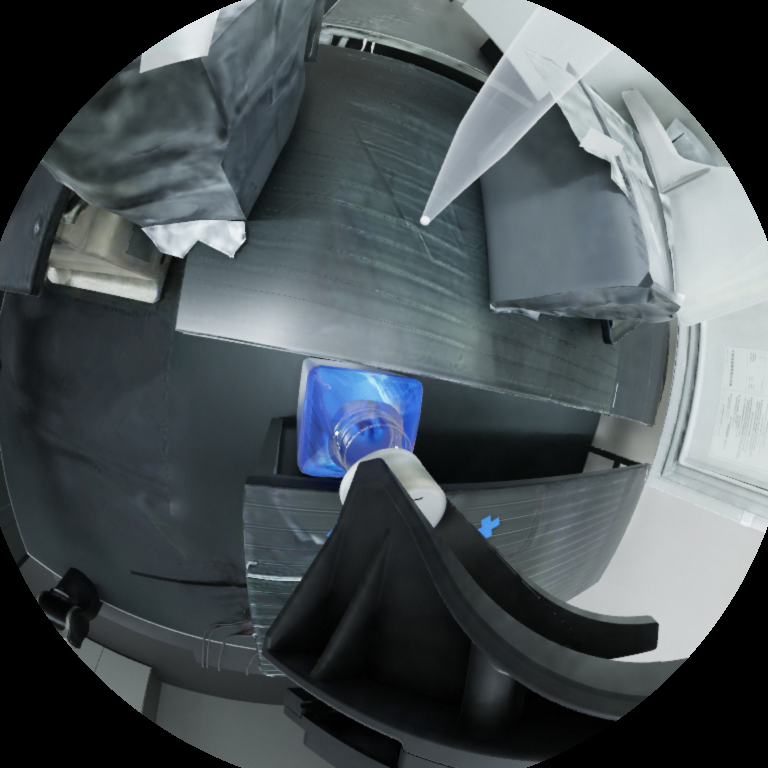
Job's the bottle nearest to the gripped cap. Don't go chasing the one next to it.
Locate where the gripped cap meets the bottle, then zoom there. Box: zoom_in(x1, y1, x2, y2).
zoom_in(290, 390, 460, 560)
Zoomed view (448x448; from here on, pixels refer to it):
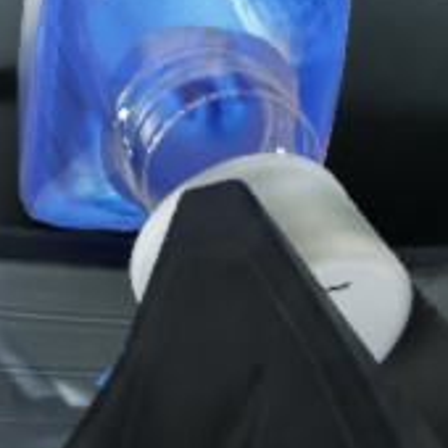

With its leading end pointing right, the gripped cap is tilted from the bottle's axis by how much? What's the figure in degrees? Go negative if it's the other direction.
-6

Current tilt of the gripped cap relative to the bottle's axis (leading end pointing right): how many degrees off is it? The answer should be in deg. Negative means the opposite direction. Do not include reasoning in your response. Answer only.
-6

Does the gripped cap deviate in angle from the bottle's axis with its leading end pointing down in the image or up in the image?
up

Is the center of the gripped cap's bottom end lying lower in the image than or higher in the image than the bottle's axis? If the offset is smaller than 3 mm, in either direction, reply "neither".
lower

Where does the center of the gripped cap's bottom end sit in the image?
(242, 248)

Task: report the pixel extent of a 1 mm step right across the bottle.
5.5

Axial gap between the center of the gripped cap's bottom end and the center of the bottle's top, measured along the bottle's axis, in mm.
5.1 mm

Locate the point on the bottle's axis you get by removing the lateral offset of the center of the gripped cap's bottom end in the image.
(242, 187)

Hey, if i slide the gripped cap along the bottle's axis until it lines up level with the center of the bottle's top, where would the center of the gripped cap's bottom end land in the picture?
(234, 235)
